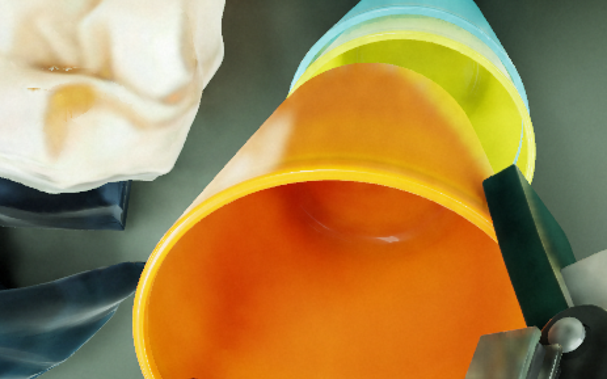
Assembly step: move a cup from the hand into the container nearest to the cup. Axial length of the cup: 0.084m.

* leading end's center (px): (373,158)

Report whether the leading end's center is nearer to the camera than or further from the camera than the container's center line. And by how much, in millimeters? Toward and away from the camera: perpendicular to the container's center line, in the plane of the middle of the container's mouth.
nearer, 8.9 mm

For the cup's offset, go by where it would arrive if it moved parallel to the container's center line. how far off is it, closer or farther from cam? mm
closer, 8.9 mm
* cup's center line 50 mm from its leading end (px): (358,258)
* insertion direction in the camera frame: [0.07, -0.55, 0.83]
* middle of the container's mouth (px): (404,160)

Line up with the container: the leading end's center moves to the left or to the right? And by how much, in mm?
right, 8.6 mm

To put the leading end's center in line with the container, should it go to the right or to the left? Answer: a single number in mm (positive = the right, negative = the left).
+8.6
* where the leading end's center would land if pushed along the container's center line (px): (380,128)
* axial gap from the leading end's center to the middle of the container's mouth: 19.5 mm

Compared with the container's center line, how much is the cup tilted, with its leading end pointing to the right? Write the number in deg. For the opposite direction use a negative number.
-1.3

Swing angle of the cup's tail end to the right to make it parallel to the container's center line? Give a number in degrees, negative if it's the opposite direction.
-1.3
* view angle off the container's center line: 26.6°
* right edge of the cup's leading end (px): (467,173)
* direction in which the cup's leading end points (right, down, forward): [0.04, -0.55, 0.84]
